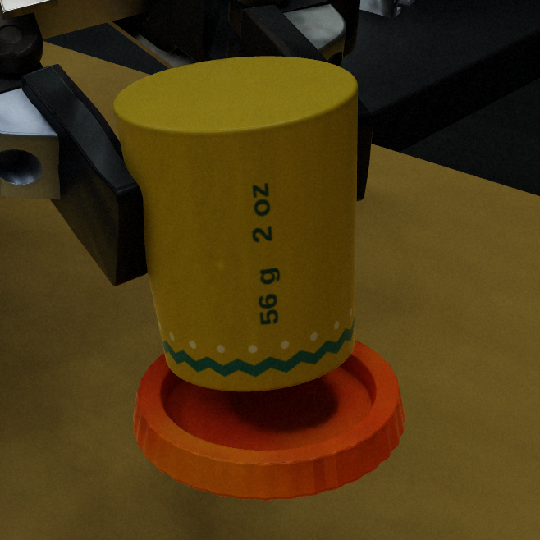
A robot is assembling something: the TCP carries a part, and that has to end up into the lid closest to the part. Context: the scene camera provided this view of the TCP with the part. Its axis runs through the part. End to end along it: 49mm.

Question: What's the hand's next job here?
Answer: Tilt the part's upper end 4 degrees right and 6 degrees to the near side, pivoting on its lower end. Shift the part 1.3 mm right and 2.2 mm to the near side. Then guide it straight in.
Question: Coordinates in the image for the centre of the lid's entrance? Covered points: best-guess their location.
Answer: [268, 388]
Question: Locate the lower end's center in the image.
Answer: [260, 350]
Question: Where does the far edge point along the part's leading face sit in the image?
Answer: [260, 311]
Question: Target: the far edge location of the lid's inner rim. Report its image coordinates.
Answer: [267, 333]
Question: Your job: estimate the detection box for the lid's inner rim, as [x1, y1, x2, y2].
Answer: [161, 334, 374, 448]
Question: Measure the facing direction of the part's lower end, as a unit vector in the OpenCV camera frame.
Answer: [0.08, 0.90, 0.42]
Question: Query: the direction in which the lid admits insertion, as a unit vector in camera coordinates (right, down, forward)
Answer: [0.01, 0.86, 0.52]
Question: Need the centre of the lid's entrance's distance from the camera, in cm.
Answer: 33.0 cm
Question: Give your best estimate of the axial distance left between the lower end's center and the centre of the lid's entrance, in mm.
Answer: 6.9 mm
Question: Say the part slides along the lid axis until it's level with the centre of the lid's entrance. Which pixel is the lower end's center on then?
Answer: [261, 382]
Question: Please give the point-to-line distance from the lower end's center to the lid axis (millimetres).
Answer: 2.6 mm
